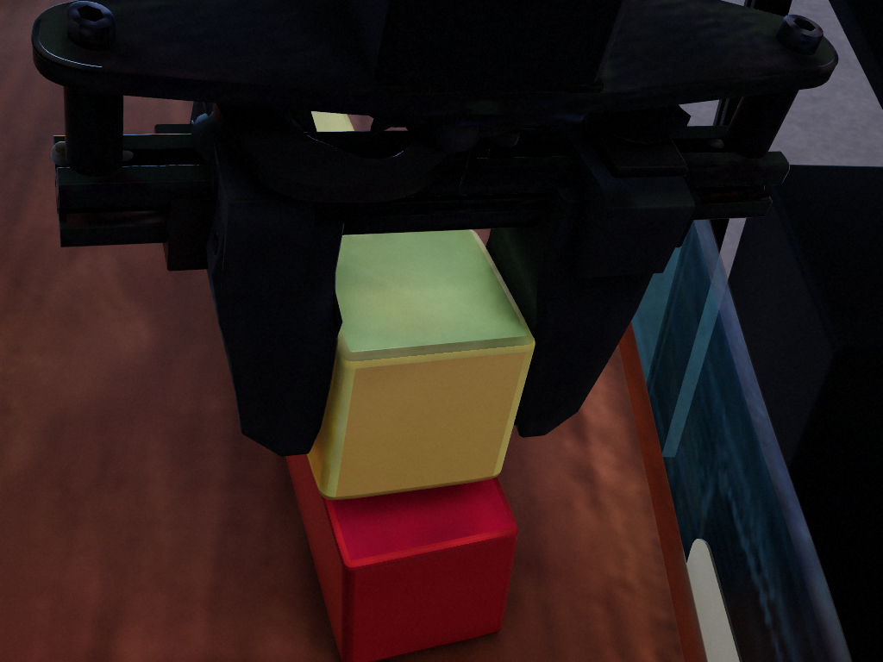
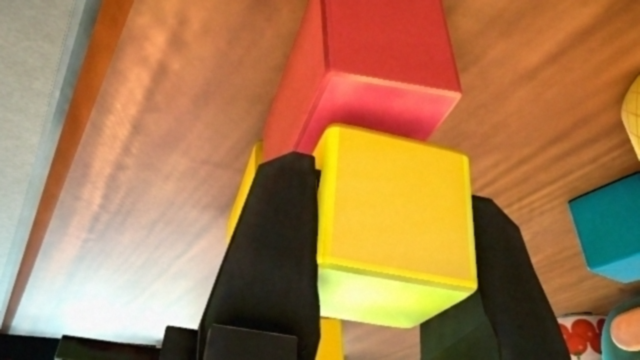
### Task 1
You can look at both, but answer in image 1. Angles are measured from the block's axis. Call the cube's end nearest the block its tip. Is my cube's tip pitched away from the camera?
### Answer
No.

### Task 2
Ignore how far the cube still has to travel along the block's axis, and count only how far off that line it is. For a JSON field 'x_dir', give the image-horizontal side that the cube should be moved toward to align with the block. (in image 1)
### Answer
left

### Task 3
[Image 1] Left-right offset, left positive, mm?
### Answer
-0.8 mm

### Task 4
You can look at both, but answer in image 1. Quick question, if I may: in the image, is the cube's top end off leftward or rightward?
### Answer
It is off 5° rightward.

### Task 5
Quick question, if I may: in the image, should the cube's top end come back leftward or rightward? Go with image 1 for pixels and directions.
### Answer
It should come back 5° leftward.

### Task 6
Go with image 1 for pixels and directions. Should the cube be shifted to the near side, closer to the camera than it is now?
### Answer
No
